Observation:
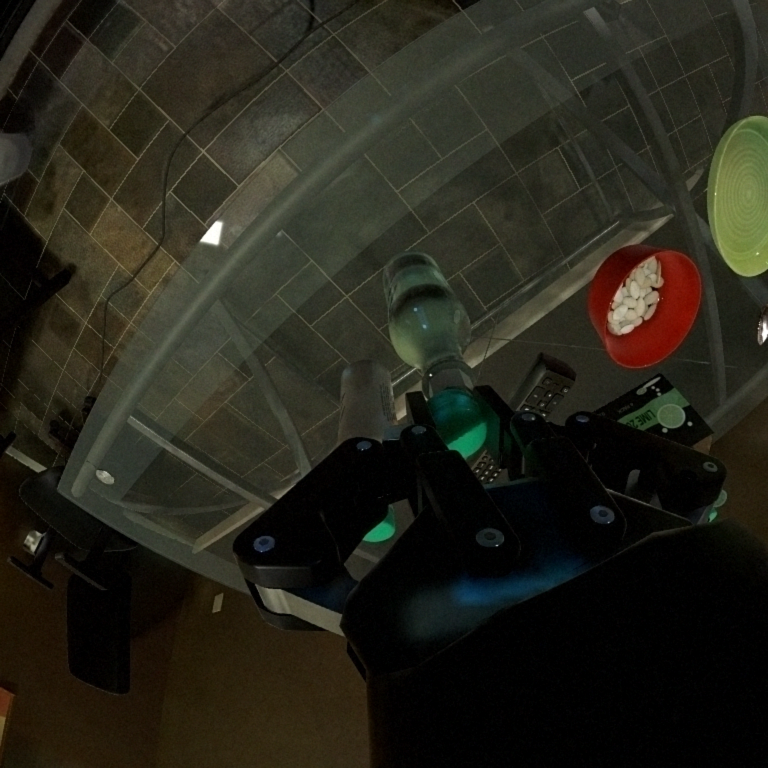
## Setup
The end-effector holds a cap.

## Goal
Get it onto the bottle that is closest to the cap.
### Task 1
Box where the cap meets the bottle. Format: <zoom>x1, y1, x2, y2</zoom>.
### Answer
<zoom>400, 370, 510, 480</zoom>
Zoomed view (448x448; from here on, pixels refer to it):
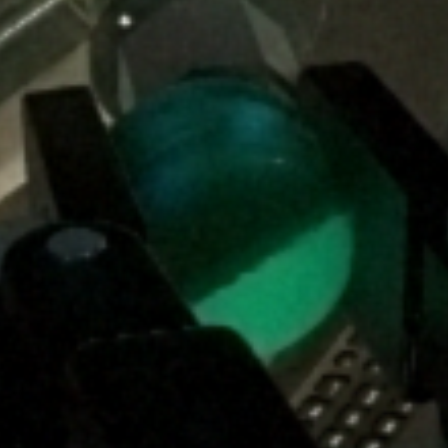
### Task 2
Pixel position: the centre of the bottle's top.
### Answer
(224, 134)
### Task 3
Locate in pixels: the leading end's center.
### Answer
(203, 184)
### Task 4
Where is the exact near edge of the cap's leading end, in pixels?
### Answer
(169, 83)
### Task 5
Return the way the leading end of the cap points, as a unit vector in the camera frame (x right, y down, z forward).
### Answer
[-0.05, -0.40, 0.92]
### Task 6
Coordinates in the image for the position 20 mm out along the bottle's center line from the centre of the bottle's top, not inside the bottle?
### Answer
(264, 259)
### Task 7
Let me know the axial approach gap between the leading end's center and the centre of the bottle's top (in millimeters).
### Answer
7
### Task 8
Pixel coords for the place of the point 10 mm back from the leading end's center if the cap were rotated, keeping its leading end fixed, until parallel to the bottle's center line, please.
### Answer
(222, 248)
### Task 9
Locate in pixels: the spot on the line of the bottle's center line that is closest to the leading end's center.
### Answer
(236, 172)
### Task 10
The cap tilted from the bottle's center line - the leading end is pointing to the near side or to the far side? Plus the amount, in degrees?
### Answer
12.3 deg to the far side
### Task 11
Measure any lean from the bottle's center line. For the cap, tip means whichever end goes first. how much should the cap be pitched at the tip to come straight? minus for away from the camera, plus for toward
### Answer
+12.3°
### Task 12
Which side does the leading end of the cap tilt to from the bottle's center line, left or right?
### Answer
Left
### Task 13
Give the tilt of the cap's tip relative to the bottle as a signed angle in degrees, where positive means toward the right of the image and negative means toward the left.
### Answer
-3.9°
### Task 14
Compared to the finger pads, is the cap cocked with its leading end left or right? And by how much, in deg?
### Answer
0.3 deg right
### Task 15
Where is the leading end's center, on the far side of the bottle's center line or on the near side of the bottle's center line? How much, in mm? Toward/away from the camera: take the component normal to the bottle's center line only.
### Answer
0 mm
